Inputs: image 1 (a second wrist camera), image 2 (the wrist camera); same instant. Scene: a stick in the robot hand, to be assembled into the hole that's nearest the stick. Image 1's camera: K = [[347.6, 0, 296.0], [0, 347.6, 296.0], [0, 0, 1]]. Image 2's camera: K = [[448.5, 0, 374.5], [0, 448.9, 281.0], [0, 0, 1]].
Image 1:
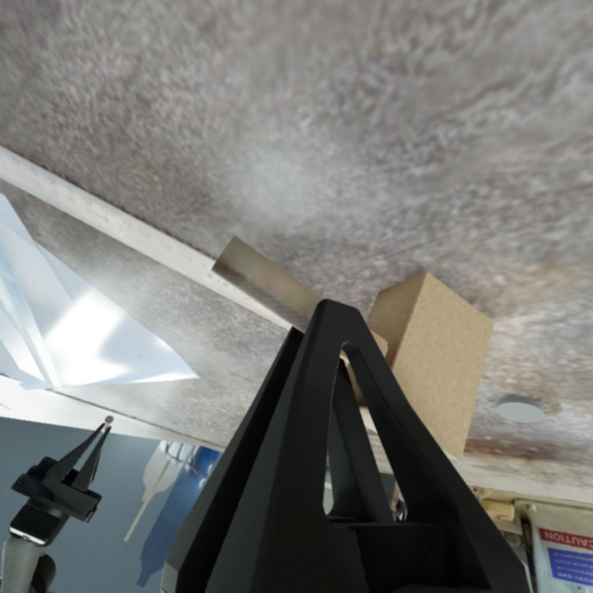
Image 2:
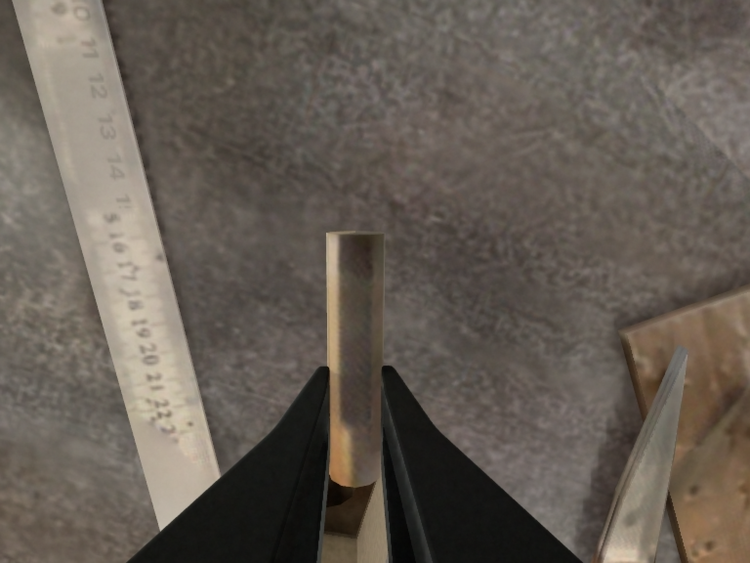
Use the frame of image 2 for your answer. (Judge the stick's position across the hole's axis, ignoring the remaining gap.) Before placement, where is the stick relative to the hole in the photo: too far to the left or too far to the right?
It's too far to the right.
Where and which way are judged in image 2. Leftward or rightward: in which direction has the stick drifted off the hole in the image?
Rightward
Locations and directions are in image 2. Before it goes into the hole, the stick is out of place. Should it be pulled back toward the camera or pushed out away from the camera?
Pushed out
